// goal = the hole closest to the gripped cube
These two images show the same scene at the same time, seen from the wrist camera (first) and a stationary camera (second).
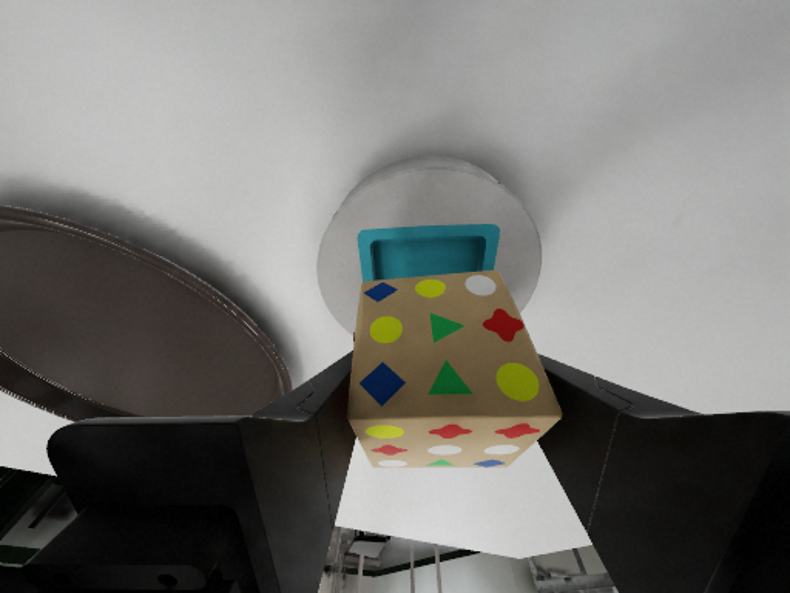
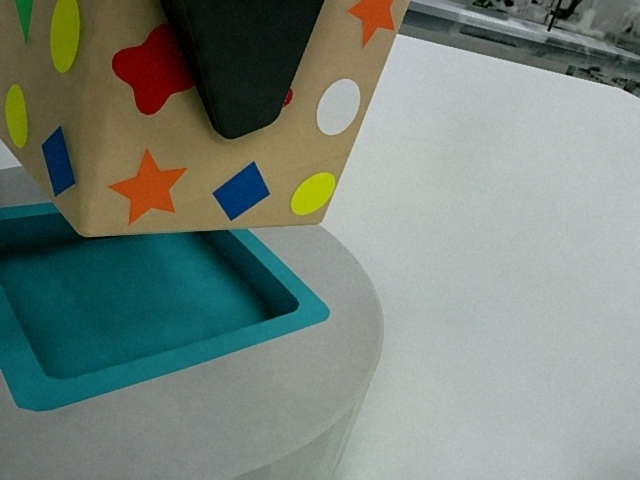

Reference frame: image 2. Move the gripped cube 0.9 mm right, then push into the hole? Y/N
No. That move goes the wrong way. Swing the gripped cube's rear end 8° left and 4° towards the camera, pivoting on its leading end. Turn it 3° clockwise, as seen from its rear end. Shift the gripped cube 0.9 mm left. Then slide it straight in.
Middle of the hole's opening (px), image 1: (426, 286)
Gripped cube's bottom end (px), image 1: (430, 317)
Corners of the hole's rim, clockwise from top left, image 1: (366, 240), (487, 233), (474, 323), (379, 327)
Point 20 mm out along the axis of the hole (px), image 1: (429, 309)
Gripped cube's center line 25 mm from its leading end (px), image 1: (435, 364)
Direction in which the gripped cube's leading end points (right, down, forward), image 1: [0.01, -0.71, 0.70]
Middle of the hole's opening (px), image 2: (141, 265)
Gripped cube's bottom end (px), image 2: (154, 171)
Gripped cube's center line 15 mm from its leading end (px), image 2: (169, 106)
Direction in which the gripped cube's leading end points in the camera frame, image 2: [-0.34, 0.86, 0.38]
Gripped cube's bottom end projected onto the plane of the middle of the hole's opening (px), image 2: (145, 265)
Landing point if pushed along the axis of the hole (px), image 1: (426, 287)
